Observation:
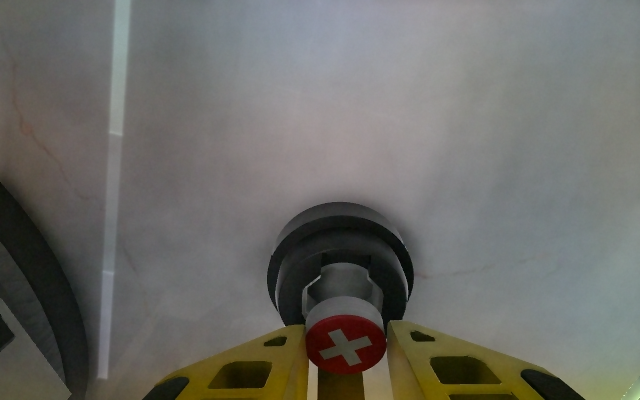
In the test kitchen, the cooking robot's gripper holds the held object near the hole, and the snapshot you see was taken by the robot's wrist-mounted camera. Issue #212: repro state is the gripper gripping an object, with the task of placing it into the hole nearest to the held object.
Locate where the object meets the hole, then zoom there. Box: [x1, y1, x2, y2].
[230, 190, 400, 360]
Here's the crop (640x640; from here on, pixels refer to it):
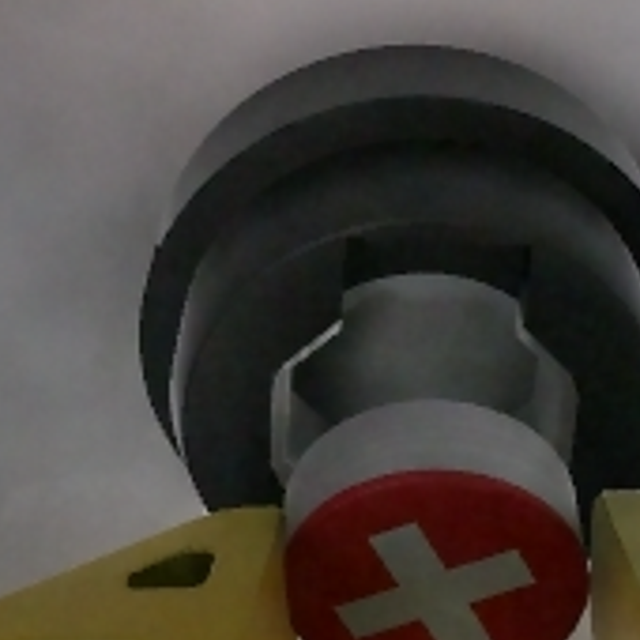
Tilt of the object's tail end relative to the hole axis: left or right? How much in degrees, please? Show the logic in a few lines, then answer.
Leading end at (429, 506)
10 mm back along its center line: (435, 619)
If it were straight, that would be at (438, 607)
The difference has a component of 4.3 px left
At about 14.51 px/mm, that's 4.3 / 14.51 = 0.3 mm
Its tail end leans asin(0.3 / 10) = 2° that way, so its leading end points right
Answer: left, 2°
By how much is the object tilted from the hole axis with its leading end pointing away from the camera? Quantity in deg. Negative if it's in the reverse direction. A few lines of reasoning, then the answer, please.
If it were straight, the object would be seen about 41° from end-on
It's seen about 47° from end-on
Its tail end leans 47 - 41 = 6° farther from the camera, so its leading end points closer to the camera
Answer: -6
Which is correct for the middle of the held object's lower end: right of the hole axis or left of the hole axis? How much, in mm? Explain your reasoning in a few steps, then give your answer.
Leading end at (429, 506), hole at (423, 414)
Gap along the axis ≈ 11.8 mm
Pushed straight in, it lands at (420, 409)
Its miss has a component of 3.1 px left
Scale that way ≈ 11.82 px/mm
Offset = 3.1 / 11.82 = 0.3 mm
Answer: left, 0.3 mm
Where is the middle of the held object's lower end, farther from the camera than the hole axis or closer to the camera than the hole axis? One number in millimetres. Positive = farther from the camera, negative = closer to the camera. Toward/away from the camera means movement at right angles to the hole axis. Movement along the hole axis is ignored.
-0.5
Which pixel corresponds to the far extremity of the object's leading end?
(439, 606)
